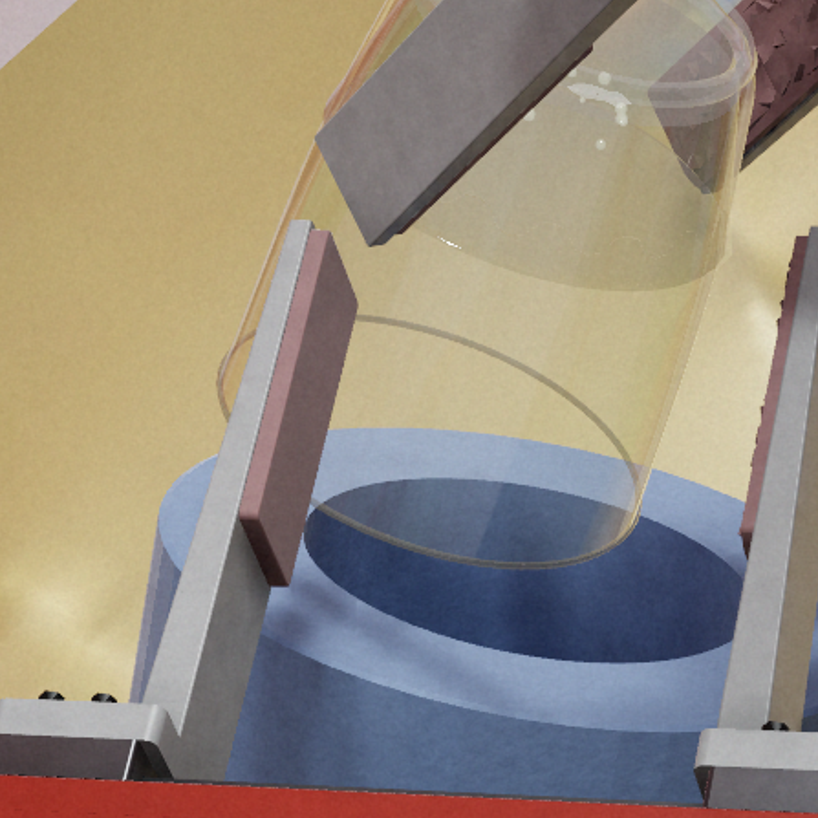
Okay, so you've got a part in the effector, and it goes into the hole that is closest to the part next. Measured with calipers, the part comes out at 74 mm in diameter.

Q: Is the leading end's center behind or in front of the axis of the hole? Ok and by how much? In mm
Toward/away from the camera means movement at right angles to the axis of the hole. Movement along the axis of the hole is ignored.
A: behind, 1 mm
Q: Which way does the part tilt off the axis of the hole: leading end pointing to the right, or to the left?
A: left
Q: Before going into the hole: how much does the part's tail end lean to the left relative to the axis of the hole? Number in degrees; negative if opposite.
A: -9
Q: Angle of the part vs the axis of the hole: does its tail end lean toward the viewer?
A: yes
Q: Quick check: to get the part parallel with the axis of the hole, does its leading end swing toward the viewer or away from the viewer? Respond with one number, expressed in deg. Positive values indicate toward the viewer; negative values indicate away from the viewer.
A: 9
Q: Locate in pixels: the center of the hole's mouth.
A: (528, 567)
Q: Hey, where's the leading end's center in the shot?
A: (429, 440)
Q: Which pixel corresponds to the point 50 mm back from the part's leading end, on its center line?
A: (523, 184)
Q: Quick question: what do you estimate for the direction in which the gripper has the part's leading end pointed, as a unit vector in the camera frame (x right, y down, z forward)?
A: [-0.29, 0.82, 0.50]
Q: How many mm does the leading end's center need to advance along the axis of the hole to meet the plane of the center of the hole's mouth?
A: 19 mm
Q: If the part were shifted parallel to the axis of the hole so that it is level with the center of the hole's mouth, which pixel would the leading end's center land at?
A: (411, 542)
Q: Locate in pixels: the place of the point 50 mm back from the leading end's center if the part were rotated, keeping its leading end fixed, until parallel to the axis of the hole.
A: (480, 156)
